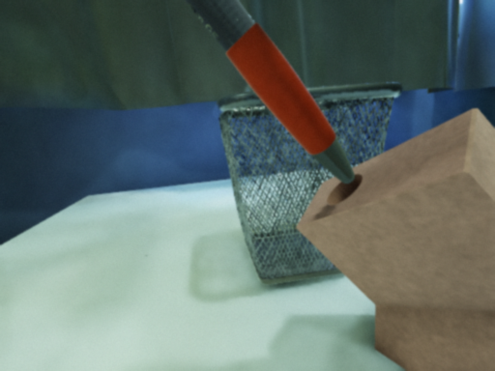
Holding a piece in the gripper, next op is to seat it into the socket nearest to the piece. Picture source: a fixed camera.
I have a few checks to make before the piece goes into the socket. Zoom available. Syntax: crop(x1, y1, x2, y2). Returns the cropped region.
crop(270, 70, 430, 230)
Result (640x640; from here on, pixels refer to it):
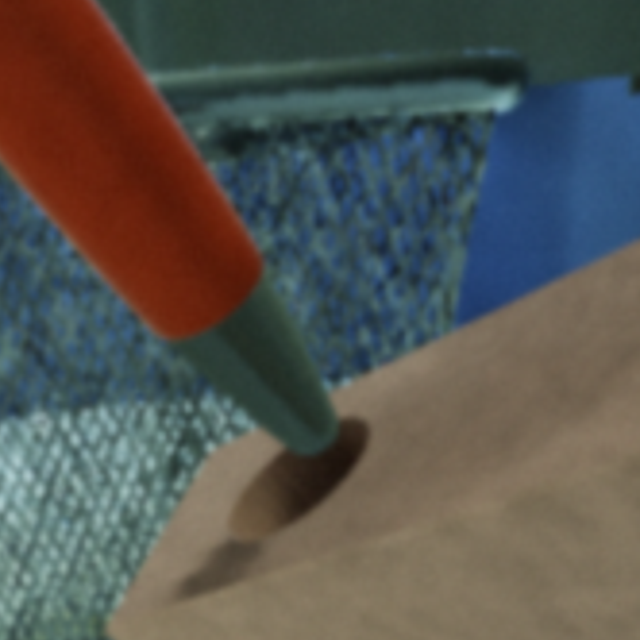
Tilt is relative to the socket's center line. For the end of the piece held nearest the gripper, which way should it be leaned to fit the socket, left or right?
left
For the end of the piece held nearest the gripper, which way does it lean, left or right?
right
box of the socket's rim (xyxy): [227, 417, 368, 541]
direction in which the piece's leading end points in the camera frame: [0.65, 0.65, 0.38]
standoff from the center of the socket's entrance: 1.9 mm
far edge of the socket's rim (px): (275, 456)
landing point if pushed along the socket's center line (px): (332, 454)
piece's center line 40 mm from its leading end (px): (28, 62)
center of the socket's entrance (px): (295, 478)
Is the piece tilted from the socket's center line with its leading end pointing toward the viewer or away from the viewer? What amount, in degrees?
away, 15°
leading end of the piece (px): (317, 438)
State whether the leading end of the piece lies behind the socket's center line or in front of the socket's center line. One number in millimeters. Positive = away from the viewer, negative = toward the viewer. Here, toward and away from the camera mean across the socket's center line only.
-1.3
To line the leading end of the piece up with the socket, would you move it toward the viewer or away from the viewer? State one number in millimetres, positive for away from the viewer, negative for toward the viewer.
1.3
